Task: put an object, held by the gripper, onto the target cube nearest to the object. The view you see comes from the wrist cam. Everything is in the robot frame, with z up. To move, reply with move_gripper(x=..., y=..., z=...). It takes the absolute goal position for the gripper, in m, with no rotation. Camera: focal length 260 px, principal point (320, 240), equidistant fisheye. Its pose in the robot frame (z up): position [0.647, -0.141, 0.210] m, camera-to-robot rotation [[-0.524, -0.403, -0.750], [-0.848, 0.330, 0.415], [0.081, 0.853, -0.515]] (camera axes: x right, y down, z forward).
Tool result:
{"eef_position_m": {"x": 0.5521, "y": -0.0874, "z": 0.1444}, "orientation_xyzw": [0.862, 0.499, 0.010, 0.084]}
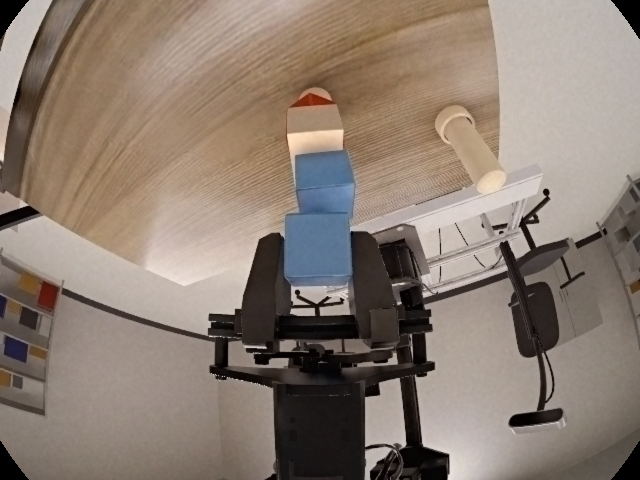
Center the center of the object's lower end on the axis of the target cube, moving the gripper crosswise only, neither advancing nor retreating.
move_gripper(x=0.5491, y=-0.0923, z=0.1444)

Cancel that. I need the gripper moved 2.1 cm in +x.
move_gripper(x=0.5731, y=-0.0874, z=0.1444)

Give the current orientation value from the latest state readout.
[0.862, 0.499, 0.010, 0.084]
